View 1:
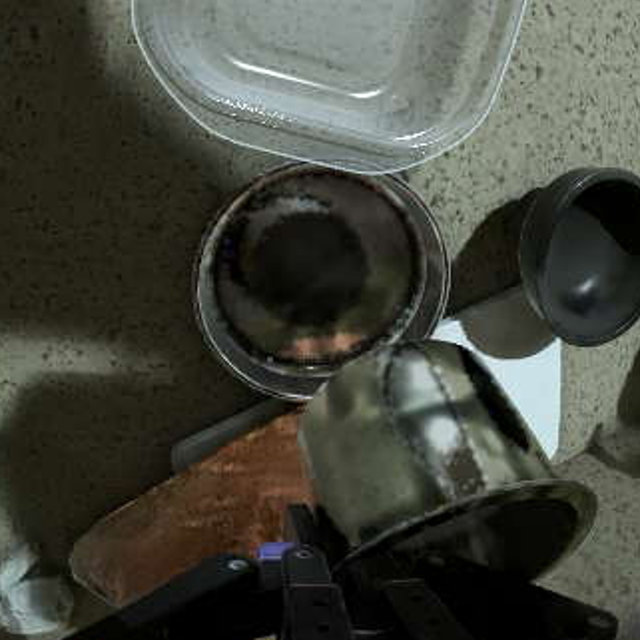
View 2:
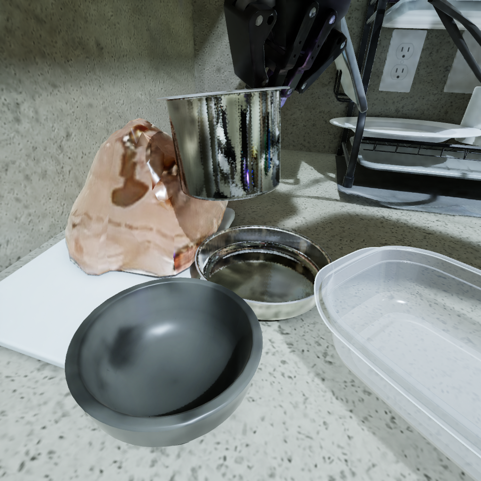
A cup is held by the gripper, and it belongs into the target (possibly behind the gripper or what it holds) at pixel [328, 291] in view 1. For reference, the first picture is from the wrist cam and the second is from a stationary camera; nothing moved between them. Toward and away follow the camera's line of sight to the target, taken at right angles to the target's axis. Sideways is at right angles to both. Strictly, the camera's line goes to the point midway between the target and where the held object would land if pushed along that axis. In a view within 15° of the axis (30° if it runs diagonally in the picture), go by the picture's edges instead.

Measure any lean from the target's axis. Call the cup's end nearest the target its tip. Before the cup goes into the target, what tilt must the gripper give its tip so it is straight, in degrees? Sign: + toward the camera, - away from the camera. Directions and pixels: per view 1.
-7°

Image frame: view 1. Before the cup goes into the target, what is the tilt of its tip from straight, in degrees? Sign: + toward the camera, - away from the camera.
+7°

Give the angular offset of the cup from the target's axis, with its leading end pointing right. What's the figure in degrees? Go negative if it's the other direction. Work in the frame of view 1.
+4

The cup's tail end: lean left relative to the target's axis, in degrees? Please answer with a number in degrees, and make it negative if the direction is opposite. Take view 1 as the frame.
+4

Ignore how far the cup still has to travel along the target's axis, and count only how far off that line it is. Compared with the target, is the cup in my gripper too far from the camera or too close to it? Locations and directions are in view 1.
It's too far from the camera.

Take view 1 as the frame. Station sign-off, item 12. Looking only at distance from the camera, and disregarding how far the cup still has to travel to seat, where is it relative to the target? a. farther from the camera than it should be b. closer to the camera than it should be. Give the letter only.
a
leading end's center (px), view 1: [398, 420]
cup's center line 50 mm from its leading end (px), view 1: [437, 519]
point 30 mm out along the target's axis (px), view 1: [343, 315]
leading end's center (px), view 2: [231, 186]
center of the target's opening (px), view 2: [264, 256]
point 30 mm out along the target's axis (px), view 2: [266, 230]
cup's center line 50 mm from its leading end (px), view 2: [226, 126]
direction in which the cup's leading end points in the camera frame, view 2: [0.06, 0.90, 0.43]
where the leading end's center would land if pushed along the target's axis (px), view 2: [229, 252]
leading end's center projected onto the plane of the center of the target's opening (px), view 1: [355, 343]

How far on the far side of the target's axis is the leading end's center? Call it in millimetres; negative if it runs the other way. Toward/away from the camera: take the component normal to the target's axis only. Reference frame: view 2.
+4.3

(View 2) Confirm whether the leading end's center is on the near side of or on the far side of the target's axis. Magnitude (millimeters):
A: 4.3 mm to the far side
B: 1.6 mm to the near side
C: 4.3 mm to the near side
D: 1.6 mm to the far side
A
